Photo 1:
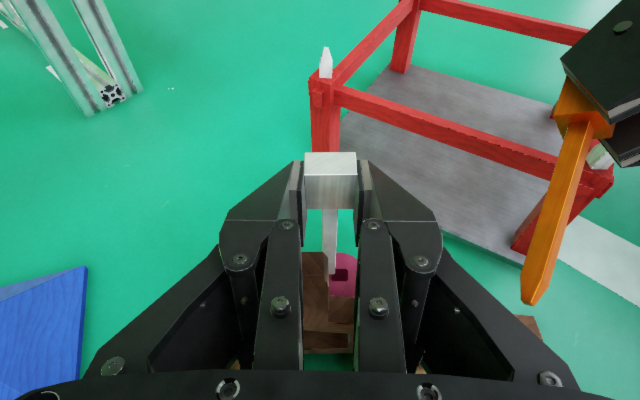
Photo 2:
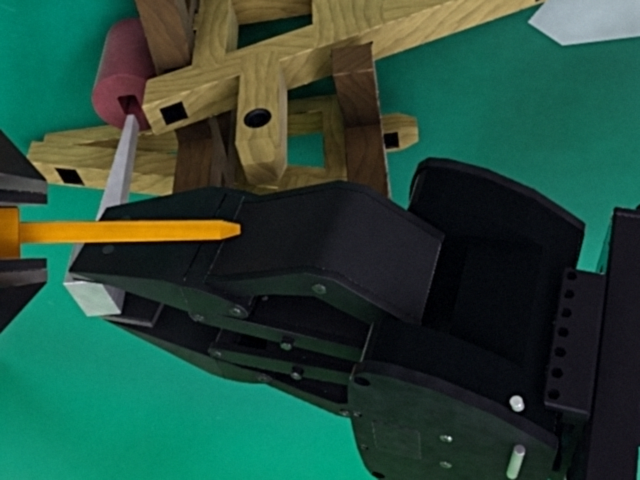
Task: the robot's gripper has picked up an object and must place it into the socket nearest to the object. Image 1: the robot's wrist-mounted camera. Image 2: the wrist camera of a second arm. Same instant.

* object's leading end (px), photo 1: x=328, y=272
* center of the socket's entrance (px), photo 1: x=339, y=274
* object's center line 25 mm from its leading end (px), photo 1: x=329, y=248
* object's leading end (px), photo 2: x=133, y=120
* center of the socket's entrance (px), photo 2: x=129, y=104
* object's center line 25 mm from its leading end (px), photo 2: x=123, y=165
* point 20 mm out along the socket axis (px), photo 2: x=122, y=140
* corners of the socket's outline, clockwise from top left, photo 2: x=116, y=96, x=135, y=94, x=143, y=112, x=125, y=115
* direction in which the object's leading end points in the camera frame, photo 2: [0.01, -0.79, 0.62]
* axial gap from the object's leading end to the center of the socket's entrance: 2 mm
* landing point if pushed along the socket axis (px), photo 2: x=134, y=116
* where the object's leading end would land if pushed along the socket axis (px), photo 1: x=328, y=274

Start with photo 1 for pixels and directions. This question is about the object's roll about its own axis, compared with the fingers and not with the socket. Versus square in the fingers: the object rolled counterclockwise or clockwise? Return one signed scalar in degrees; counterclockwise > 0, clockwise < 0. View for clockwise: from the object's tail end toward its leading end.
+2

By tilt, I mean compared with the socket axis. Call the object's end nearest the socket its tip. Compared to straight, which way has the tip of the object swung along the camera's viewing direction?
Toward the camera

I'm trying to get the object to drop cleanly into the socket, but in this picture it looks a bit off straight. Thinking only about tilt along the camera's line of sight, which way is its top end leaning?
Away from the camera

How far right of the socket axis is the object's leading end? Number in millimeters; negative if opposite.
-6

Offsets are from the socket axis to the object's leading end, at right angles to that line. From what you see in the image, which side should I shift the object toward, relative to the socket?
The right

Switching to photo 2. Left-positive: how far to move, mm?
3 mm

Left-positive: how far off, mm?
-3 mm
